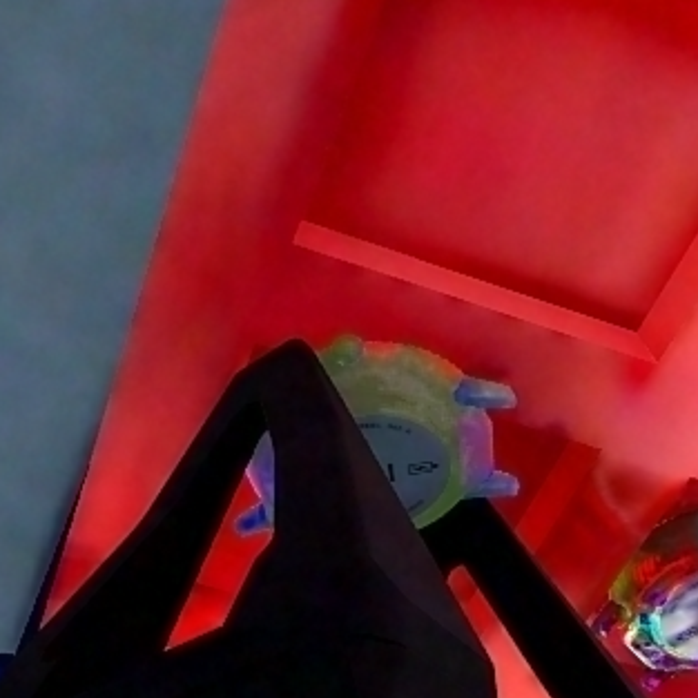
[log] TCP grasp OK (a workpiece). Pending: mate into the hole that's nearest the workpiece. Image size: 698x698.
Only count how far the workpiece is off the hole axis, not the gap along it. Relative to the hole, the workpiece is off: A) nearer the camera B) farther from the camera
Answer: A

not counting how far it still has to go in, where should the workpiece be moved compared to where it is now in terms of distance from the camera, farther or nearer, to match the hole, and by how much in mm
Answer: farther, 24 mm

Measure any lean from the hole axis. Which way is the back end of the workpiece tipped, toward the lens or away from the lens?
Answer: Away from the lens

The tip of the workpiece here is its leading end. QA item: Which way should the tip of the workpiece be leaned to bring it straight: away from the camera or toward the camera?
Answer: The tip should be leaned 8° away from the camera.

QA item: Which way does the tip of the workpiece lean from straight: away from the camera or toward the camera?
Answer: The tip leans 8° toward the camera.

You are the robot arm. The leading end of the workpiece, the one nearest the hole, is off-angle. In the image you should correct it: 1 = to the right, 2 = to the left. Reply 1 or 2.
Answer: 1

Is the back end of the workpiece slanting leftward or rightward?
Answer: It slants rightward.

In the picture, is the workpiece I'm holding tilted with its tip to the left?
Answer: Yes
